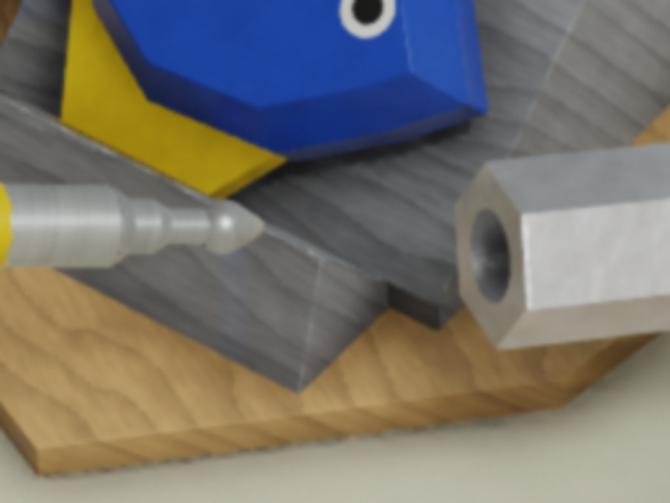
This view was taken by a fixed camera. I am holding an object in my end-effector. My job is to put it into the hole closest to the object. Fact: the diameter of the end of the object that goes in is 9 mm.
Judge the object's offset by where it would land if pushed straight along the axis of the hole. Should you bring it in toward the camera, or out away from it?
In toward the camera

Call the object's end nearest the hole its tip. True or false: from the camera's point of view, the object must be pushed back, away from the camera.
False

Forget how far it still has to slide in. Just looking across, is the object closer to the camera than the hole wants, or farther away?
farther away

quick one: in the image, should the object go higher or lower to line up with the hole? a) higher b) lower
b

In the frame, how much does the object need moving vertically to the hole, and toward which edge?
5.9 mm, toward the bottom edge

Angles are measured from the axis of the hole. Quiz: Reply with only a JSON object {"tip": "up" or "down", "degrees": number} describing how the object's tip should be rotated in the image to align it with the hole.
{"tip": "up", "degrees": 6}

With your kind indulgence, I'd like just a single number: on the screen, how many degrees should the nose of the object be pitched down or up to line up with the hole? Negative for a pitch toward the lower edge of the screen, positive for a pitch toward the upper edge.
+6°

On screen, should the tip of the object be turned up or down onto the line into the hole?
up
